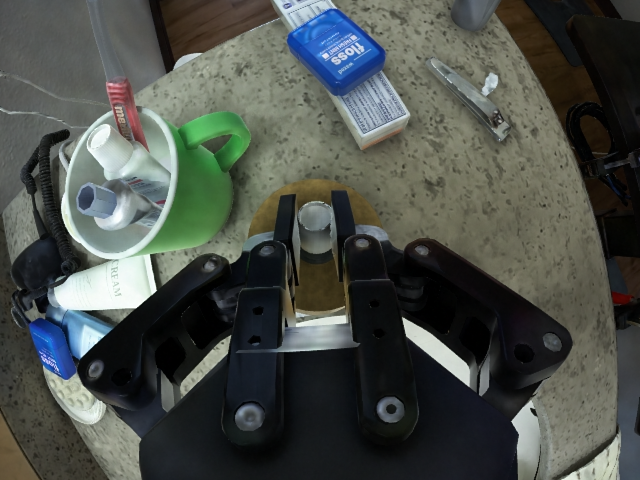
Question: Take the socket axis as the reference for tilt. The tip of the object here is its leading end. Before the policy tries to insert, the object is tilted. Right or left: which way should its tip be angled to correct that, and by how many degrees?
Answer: Left, 5 degrees
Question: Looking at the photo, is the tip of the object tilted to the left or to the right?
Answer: To the right.
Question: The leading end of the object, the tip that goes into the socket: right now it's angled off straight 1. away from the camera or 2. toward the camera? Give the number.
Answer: 2
